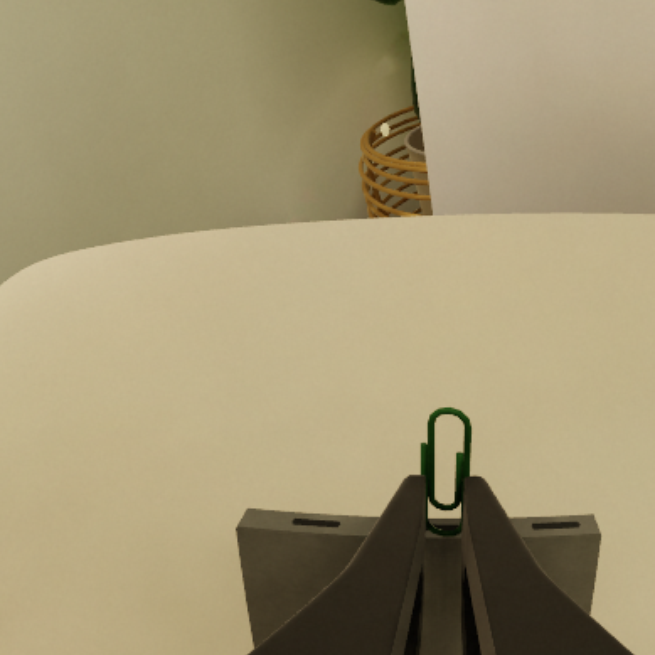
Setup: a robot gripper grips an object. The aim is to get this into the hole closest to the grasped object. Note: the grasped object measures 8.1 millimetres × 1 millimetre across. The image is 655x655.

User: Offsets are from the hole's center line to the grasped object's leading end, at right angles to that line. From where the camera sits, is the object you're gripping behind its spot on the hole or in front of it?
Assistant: In front
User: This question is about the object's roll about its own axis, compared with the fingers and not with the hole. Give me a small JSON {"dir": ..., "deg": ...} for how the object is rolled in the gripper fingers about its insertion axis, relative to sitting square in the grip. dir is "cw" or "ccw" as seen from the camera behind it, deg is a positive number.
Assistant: {"dir": "cw", "deg": 11}
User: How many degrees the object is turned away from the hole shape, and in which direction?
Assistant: 11° clockwise
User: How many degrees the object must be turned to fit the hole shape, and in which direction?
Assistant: 11° counterclockwise
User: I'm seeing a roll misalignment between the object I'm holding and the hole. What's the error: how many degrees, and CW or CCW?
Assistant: 11° CW
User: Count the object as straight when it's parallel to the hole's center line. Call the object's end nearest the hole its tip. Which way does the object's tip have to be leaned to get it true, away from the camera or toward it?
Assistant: Toward
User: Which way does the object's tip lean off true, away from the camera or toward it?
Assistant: Away
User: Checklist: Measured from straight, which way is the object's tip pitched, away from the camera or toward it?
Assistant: The tip is pitched 15° away from the camera.
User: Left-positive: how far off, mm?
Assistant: -2 mm
